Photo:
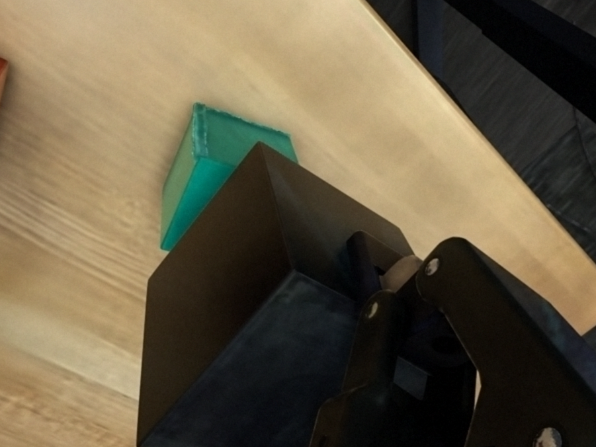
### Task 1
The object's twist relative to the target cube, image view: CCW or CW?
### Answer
CW
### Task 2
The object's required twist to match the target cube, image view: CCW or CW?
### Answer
CCW
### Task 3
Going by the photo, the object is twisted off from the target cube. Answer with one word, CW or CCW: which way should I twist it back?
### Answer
CCW
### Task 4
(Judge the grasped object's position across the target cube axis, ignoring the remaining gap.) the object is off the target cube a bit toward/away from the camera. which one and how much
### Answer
away, 4.0 mm
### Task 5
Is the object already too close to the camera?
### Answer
No
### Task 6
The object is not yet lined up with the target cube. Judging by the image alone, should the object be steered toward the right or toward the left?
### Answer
Toward the left
